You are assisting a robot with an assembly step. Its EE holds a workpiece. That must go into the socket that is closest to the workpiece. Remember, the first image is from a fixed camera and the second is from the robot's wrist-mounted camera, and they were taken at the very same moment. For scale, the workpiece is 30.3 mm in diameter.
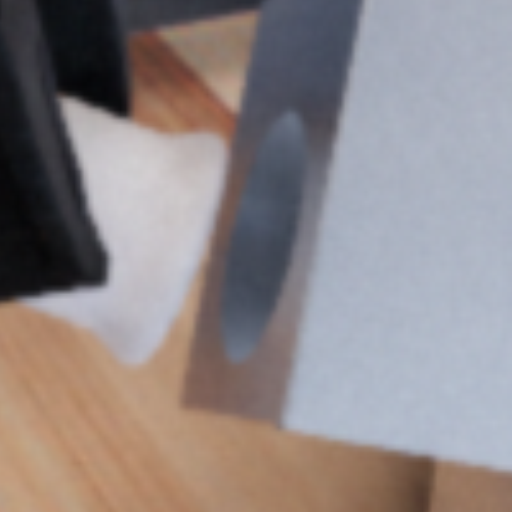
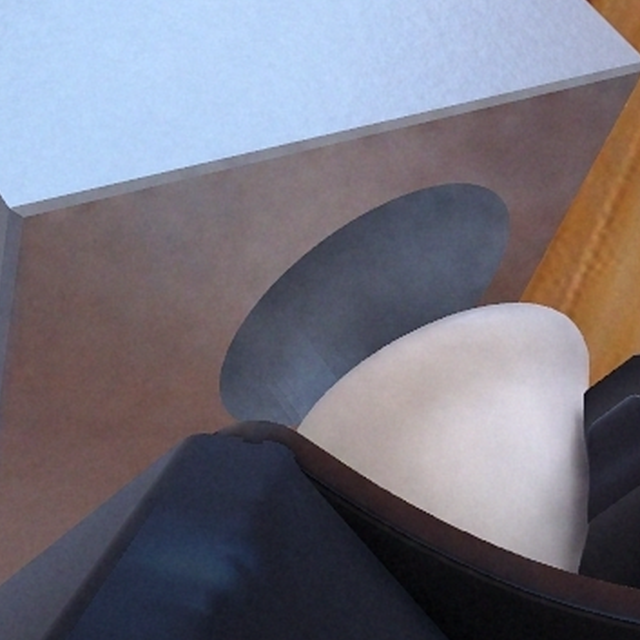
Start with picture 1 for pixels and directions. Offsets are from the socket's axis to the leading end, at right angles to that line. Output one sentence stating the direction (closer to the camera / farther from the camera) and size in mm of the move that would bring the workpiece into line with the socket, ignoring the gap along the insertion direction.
Move it 5.4 mm closer to the camera.
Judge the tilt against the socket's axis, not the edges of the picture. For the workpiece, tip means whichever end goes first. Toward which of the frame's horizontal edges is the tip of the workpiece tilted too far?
Toward the bottom edge
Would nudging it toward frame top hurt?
No
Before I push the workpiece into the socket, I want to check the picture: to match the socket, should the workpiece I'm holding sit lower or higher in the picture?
higher
